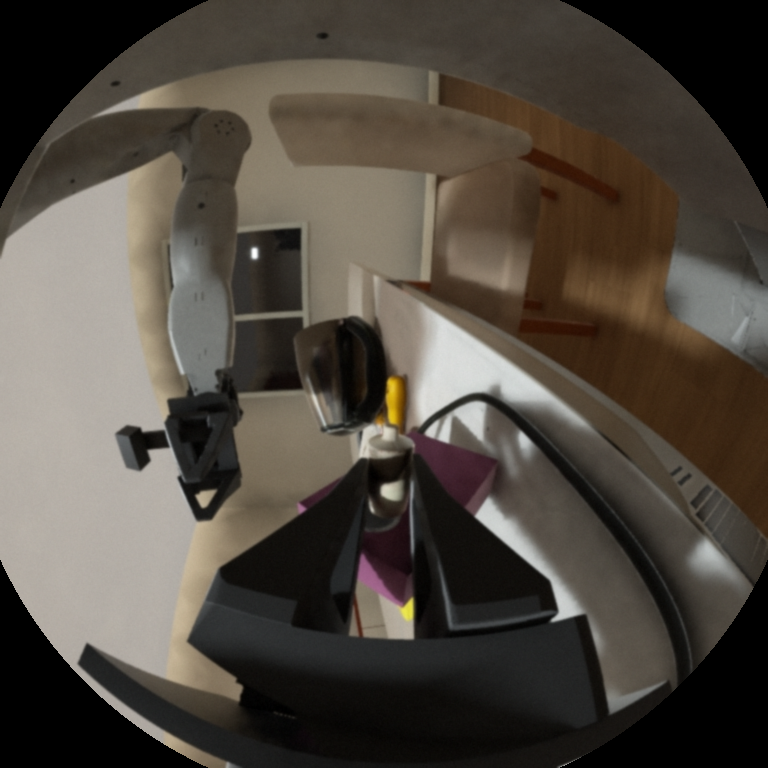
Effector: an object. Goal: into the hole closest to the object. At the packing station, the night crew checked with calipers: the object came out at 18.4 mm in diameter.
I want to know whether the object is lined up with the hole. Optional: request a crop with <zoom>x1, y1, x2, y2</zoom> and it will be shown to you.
<zoom>290, 410, 470, 590</zoom>
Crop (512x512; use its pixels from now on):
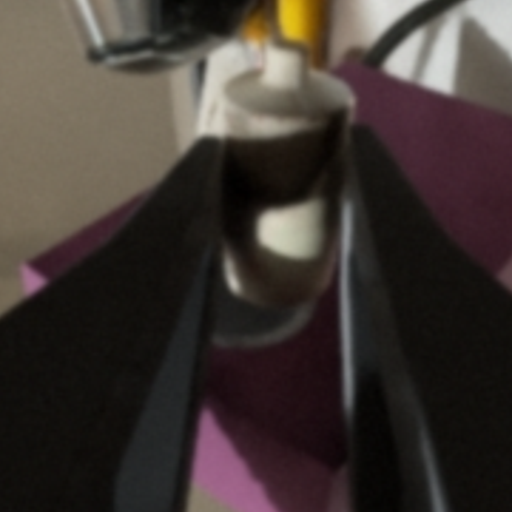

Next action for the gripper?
Swing the object's back end 7 deg toward the viewer, pivoting on its leading end. Move the object 5.6 mm to the left. Then push it straight in.
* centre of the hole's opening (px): (241, 292)
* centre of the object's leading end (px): (278, 279)
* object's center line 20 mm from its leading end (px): (283, 167)
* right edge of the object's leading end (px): (330, 280)
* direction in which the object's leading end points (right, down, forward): [-0.03, 0.98, 0.22]
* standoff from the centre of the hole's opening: 3.5 mm
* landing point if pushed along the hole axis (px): (277, 295)
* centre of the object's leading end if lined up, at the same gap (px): (240, 276)
